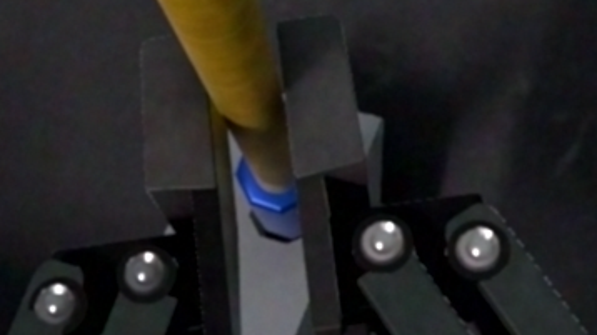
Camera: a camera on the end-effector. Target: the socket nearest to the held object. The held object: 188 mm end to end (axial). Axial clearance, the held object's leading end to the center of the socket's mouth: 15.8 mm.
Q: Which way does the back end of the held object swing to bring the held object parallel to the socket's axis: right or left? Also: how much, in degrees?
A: Right, 2 degrees
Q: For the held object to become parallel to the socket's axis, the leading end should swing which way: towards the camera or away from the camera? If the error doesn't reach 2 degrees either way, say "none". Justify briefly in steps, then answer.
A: If it were straight, the held object would be seen about 33° from end-on
It's seen about 8° from end-on
Its back end leans 33 - 8 = 25° towards the camera, so its leading end points away from the camera
Final answer: Towards
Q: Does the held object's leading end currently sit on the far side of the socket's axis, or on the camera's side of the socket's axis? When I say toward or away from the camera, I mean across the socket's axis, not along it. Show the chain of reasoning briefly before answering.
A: Leading end at (290, 203), socket at (285, 212)
Gap along the axis ≈ 15.8 mm
Pushed straight in, it lands at (294, 242)
Its miss has a component of 30.7 px towards the camera
Scale that way ≈ 3.84 px/mm
Offset = 30.7 / 3.84 = 8.0 mm
Final answer: Camera's side
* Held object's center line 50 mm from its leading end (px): (274, 161)
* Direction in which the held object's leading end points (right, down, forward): [0.03, 0.04, 1.00]
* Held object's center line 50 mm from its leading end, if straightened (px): (275, 38)
